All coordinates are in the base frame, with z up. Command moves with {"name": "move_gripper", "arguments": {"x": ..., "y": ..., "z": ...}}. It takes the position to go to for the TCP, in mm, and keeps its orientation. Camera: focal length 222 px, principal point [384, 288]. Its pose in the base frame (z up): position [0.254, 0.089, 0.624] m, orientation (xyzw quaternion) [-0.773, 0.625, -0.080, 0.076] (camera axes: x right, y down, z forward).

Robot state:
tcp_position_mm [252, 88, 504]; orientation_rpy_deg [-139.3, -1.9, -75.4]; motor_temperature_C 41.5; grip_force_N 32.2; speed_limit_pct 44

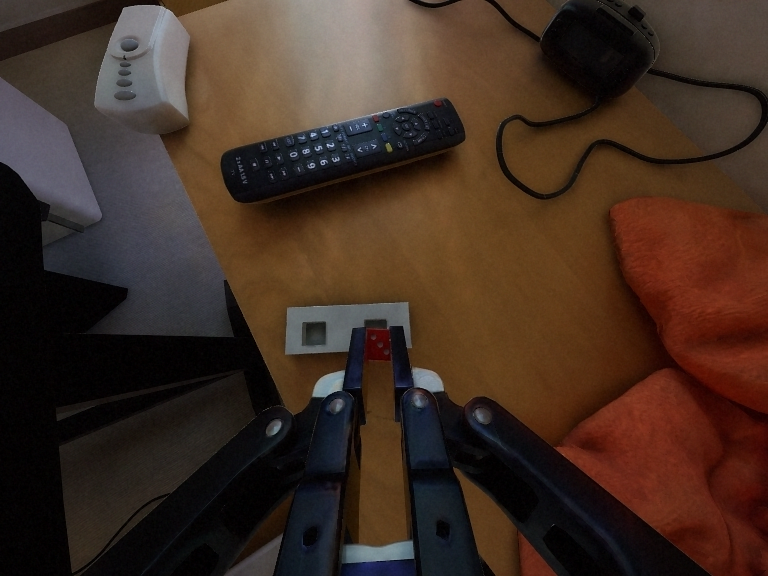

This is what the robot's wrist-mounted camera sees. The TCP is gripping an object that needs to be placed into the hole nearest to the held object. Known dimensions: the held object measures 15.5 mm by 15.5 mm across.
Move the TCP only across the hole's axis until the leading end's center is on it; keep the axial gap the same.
{"name": "move_gripper", "arguments": {"x": 262, "y": 93, "z": 504}}

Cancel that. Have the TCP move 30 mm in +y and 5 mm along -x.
{"name": "move_gripper", "arguments": {"x": 247, "y": 118, "z": 504}}
